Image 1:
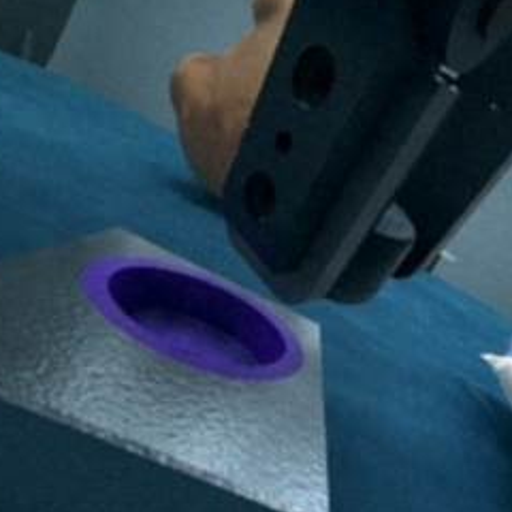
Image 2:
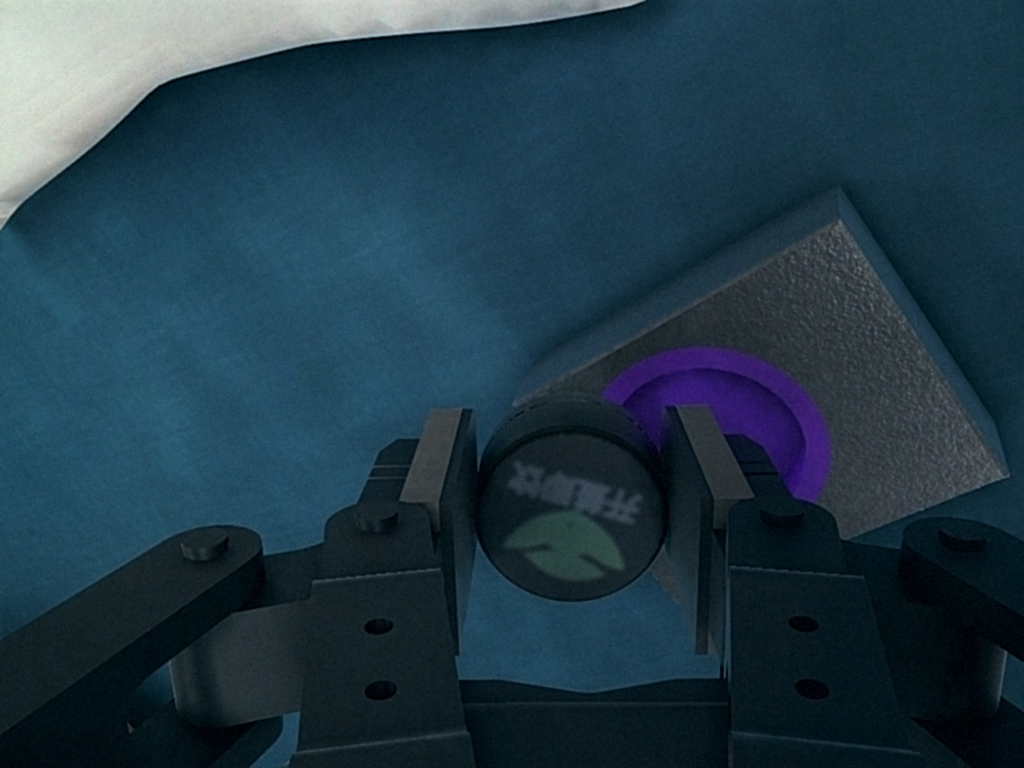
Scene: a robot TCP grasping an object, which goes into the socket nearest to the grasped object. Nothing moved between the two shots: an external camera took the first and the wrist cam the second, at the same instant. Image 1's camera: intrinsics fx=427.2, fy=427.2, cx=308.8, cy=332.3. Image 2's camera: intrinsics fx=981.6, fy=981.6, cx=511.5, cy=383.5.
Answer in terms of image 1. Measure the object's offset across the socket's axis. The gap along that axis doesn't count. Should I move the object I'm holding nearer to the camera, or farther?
I should move it nearer.
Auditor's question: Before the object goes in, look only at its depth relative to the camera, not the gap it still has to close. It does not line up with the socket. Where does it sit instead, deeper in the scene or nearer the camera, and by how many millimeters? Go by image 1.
Deeper in the scene, 15 mm
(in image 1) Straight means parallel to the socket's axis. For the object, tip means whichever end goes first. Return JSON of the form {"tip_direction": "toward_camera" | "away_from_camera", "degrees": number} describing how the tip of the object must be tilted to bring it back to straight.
{"tip_direction": "toward_camera", "degrees": 16.4}
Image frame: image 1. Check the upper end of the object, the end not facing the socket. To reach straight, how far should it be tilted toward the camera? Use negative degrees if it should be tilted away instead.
-16.4°
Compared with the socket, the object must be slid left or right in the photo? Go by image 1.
Left
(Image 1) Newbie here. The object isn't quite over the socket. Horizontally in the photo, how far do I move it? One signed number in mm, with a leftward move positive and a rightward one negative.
+15 mm
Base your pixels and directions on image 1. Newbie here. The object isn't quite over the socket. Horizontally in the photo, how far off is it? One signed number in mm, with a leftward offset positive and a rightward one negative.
-15 mm
